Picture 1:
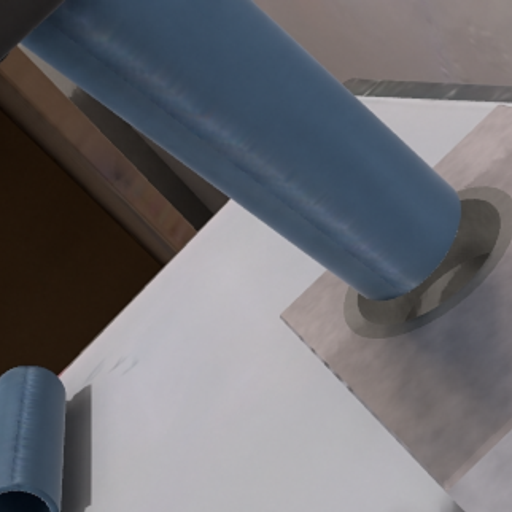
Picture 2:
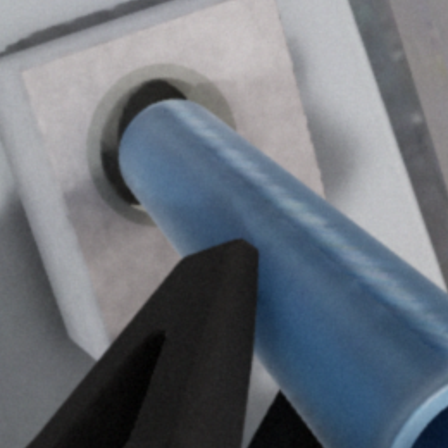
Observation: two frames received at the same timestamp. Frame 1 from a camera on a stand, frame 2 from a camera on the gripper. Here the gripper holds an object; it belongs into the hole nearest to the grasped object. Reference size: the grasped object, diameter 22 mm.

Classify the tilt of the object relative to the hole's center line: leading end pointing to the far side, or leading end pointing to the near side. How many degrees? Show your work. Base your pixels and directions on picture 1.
If it were straight, the object would be seen about 63° from end-on
It's seen about 55° from end-on
Its rear end leans 63 - 55 = 8° to the near side, so its leading end points to the far side
So: 8 degrees to the far side

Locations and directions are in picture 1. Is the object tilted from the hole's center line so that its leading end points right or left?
Right
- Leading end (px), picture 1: [406, 241]
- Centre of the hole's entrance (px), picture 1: [425, 260]
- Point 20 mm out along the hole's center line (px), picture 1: [353, 168]
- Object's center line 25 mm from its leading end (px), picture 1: [293, 148]
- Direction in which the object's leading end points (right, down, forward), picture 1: [0.67, 0.43, 0.61]
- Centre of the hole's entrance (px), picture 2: [164, 146]
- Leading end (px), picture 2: [172, 153]
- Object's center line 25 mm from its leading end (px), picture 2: [209, 190]
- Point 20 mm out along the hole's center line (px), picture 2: [207, 156]
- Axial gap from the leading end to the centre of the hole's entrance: 5.4 mm
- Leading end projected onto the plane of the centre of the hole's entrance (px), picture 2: [162, 151]
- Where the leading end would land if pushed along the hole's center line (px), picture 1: [424, 264]

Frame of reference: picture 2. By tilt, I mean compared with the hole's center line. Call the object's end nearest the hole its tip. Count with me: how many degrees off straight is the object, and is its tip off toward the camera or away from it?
6 degrees, away from the camera.

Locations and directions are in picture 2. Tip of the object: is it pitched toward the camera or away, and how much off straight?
Away, 6°

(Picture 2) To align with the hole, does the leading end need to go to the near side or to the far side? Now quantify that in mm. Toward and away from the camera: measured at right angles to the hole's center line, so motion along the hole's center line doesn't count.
0.3 mm to the far side
